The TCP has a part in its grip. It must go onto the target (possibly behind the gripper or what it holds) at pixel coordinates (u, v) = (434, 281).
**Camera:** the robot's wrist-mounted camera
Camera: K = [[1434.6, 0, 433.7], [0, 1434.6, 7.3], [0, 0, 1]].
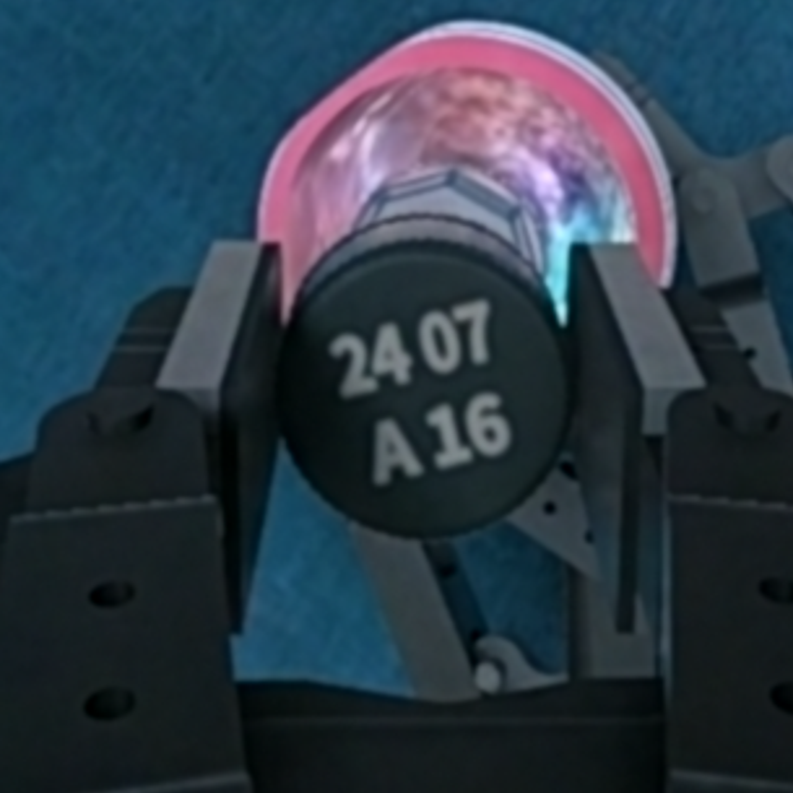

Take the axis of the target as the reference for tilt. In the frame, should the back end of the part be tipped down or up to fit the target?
up

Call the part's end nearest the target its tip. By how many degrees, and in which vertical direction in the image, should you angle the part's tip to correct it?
3° down

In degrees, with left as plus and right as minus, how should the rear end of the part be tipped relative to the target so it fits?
+6°

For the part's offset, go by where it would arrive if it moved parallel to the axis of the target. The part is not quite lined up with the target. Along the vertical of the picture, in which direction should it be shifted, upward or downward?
Upward

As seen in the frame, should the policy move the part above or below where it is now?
Above
